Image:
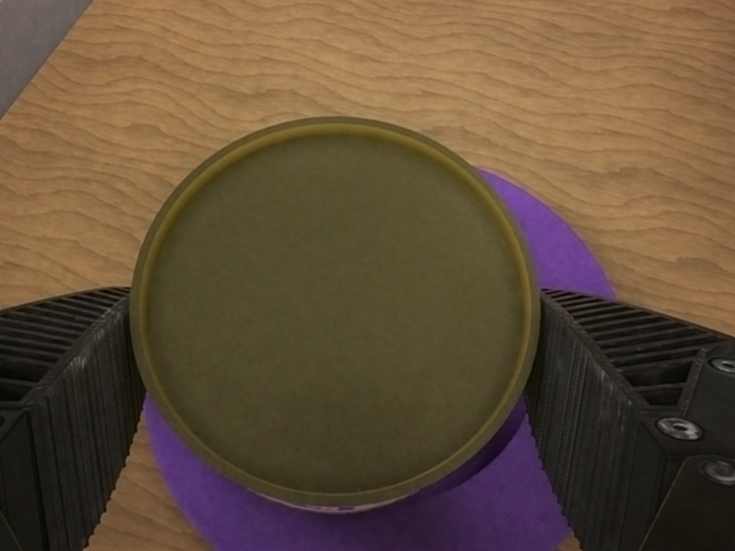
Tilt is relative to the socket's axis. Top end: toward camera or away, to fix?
away
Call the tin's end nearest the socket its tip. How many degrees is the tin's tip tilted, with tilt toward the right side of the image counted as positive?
-5°
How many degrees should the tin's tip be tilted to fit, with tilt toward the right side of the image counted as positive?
5°
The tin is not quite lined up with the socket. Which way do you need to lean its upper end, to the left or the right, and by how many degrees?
To the left, 5°
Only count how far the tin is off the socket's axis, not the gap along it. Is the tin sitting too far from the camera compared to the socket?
No
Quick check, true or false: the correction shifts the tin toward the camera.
False
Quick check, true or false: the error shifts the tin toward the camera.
True
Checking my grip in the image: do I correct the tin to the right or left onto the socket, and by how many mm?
Right, 10.8 mm
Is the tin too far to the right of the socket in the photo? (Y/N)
N
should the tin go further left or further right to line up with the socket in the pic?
further right
